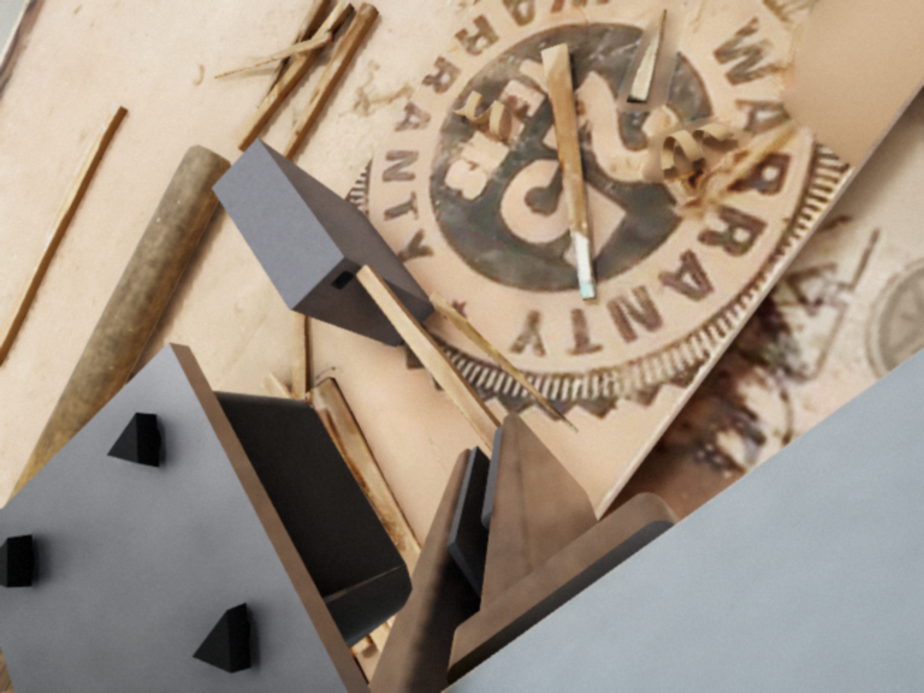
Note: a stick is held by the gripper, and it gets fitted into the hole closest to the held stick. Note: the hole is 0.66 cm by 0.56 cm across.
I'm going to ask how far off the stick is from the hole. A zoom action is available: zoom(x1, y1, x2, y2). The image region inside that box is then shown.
zoom(310, 220, 440, 350)
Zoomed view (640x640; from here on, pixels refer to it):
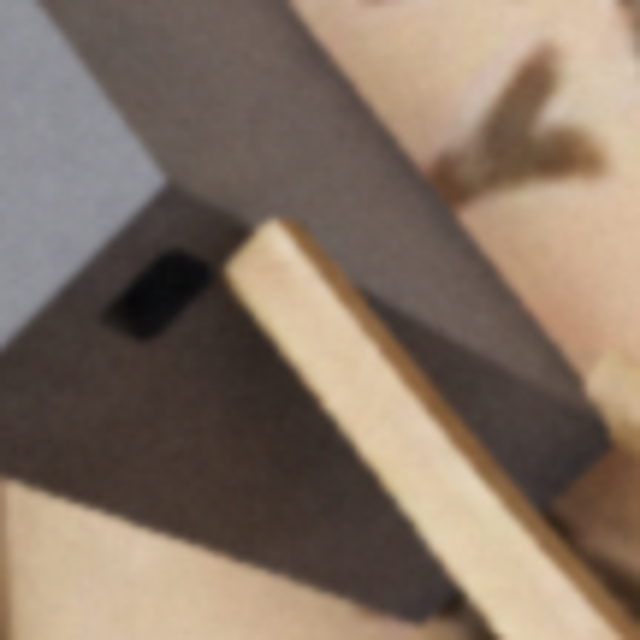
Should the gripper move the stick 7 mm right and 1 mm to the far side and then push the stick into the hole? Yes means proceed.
No. That move goes the wrong way. Swing the stick's rear end 2° left and 12° to the near side, pivoting on its leading end. Roll it 9° clockwise, as seen from its rear end. Shift the stick 7 mm left and 1 mm to the far side. Then guide it straight in.
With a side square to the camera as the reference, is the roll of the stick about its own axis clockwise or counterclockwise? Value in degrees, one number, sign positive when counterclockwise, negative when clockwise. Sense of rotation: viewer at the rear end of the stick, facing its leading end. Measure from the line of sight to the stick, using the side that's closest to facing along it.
23
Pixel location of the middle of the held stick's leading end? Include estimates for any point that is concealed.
(262, 249)
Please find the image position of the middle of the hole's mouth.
(158, 296)
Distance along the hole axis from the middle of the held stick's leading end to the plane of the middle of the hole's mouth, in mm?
2 mm
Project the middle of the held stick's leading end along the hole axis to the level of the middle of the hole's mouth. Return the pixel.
(243, 223)
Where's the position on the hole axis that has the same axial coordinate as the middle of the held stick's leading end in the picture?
(177, 322)
